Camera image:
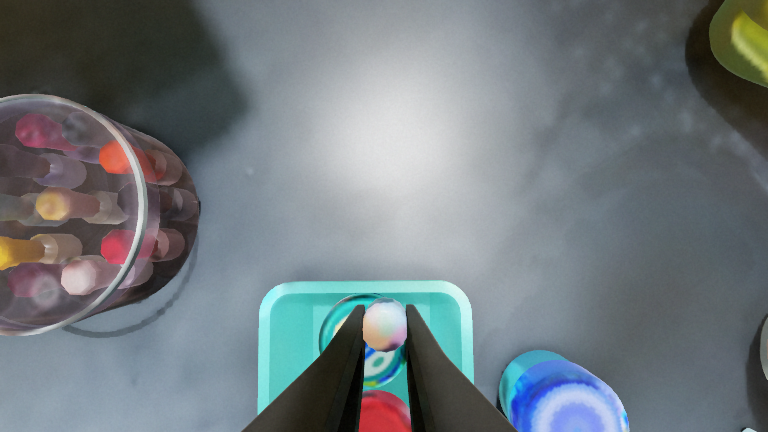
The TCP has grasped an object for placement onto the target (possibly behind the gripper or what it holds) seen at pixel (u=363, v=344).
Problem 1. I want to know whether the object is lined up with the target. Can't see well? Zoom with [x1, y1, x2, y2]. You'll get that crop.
[250, 200, 470, 420]
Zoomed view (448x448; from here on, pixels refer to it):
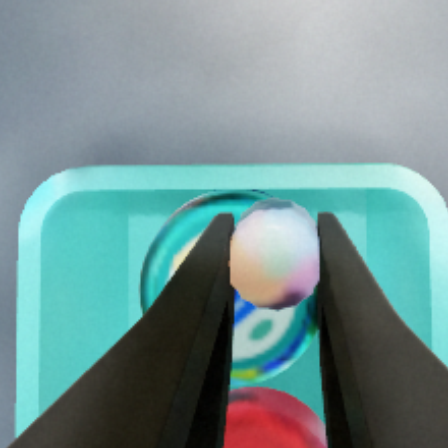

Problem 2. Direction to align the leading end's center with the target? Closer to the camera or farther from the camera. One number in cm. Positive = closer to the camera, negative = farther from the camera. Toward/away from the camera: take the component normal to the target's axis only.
-1.1

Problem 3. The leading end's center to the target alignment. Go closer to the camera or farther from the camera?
farther

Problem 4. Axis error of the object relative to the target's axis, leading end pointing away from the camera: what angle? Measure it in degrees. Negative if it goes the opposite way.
-1
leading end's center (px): [275, 241]
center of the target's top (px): [231, 293]
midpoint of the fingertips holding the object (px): [275, 237]
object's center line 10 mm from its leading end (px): [274, 260]
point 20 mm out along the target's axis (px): [220, 344]
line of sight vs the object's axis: 17°
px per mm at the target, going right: 5.3

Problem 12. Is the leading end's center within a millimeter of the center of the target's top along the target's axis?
yes
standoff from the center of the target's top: 0.0 cm
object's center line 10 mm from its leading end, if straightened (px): [275, 259]
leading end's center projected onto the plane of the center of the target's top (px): [275, 241]
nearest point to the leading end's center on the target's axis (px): [231, 294]
